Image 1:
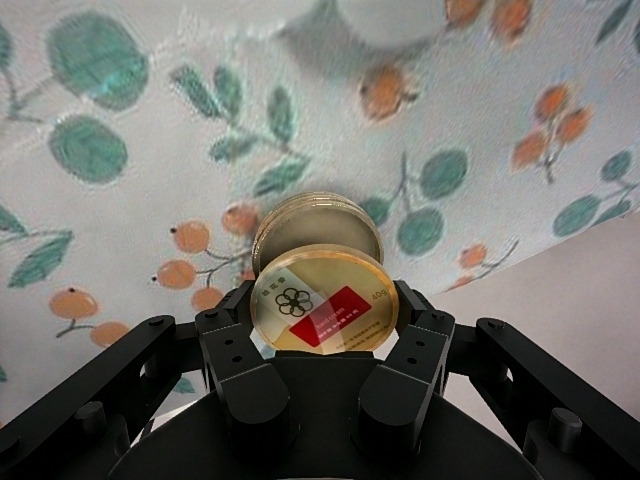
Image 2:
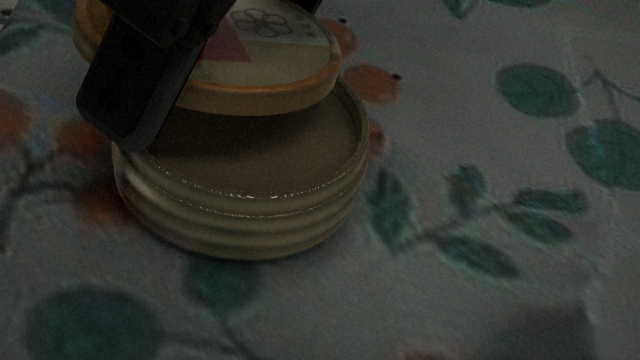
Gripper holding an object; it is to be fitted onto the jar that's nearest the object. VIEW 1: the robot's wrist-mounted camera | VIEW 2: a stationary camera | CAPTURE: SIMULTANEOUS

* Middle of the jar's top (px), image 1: (321, 267)
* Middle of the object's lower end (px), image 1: (324, 306)
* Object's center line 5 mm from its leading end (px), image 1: (324, 312)
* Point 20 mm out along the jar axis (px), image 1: (329, 289)
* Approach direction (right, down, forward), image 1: [-0.18, -0.43, 0.88]
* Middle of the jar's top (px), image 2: (245, 110)
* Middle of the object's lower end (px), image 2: (206, 49)
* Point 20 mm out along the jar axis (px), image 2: (254, 54)
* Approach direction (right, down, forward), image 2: [-0.16, 0.73, 0.66]
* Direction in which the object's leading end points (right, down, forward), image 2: [-0.22, 0.84, 0.50]
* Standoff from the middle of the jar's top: 13.4 mm
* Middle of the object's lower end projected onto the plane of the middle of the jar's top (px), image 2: (201, 87)
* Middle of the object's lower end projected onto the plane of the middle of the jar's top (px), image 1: (319, 290)
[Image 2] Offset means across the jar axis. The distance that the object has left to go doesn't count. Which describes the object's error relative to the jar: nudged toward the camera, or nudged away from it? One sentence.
It's nudged away from the camera.
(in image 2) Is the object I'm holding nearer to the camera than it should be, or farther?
It's farther than it should be.
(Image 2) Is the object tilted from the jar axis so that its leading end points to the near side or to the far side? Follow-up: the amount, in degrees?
Near side, 10.9°
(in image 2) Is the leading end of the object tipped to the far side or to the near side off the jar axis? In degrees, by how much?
Near side, 10.9°
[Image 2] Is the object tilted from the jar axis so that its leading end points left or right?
Left
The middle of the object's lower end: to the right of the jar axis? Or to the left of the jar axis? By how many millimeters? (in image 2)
Left, 13.3 mm
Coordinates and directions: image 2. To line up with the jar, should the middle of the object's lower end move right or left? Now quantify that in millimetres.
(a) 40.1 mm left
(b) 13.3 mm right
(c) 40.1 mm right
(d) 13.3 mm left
b
